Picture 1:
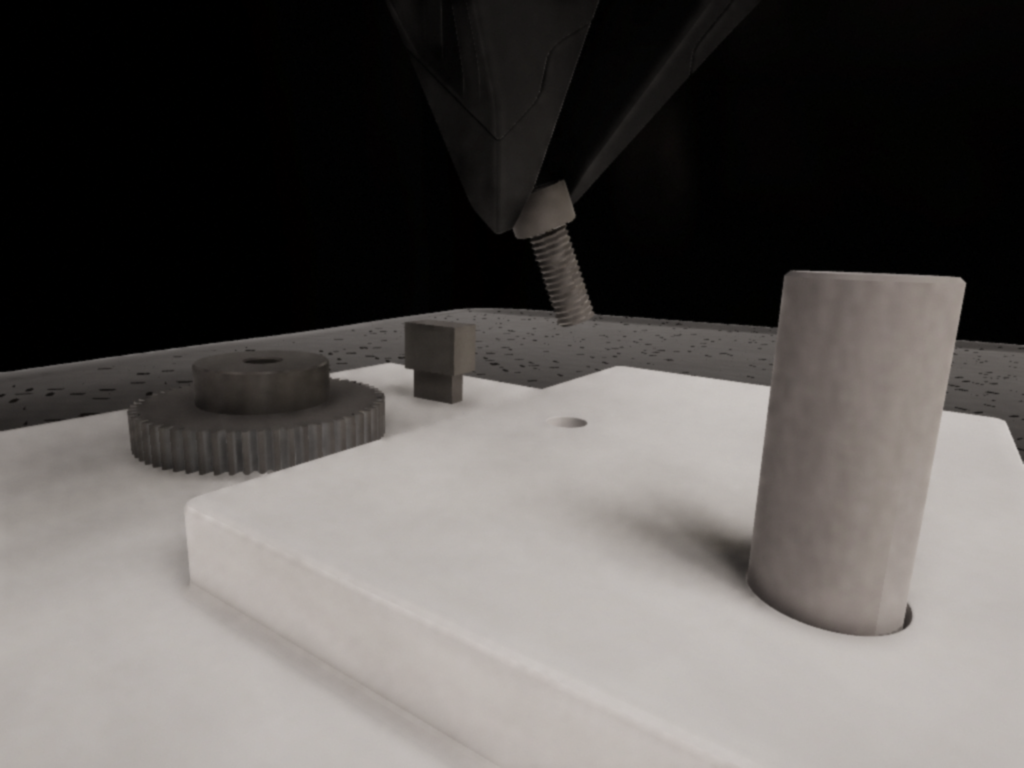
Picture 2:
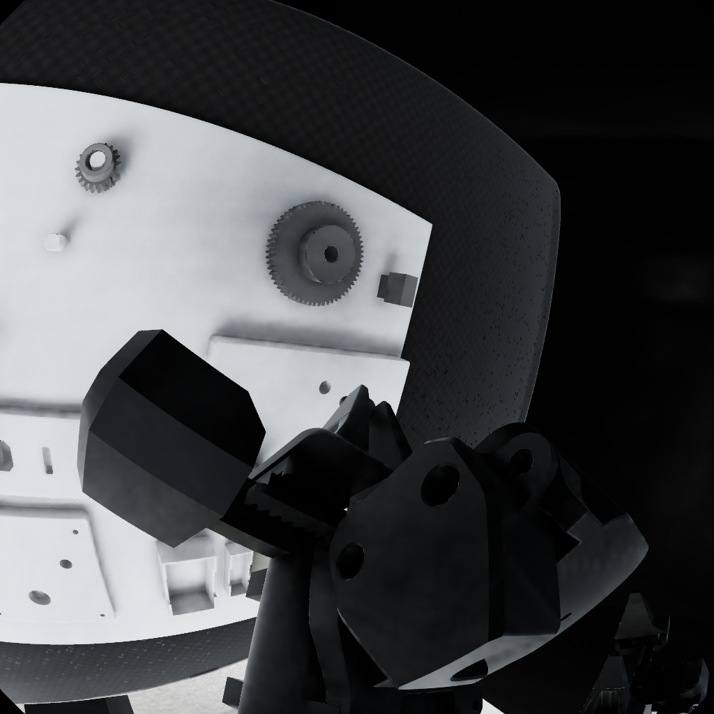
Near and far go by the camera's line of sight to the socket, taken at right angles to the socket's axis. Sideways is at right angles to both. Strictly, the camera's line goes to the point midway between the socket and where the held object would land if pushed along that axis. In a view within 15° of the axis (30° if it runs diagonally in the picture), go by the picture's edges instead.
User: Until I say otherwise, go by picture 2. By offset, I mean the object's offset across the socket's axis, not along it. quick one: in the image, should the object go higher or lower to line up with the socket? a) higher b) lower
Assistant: a
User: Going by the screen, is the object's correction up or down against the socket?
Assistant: The correction is up on the screen.
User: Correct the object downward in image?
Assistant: No
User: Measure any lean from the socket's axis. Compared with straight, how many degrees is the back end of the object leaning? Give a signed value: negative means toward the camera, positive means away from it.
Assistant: -22°
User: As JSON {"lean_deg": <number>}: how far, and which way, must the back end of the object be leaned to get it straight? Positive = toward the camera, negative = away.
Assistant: {"lean_deg": -22}
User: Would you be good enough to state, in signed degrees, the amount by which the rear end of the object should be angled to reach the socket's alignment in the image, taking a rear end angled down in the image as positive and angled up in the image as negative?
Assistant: +4°
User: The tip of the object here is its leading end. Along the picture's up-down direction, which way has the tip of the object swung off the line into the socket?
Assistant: Downward
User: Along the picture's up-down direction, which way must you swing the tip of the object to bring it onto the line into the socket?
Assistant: Upward
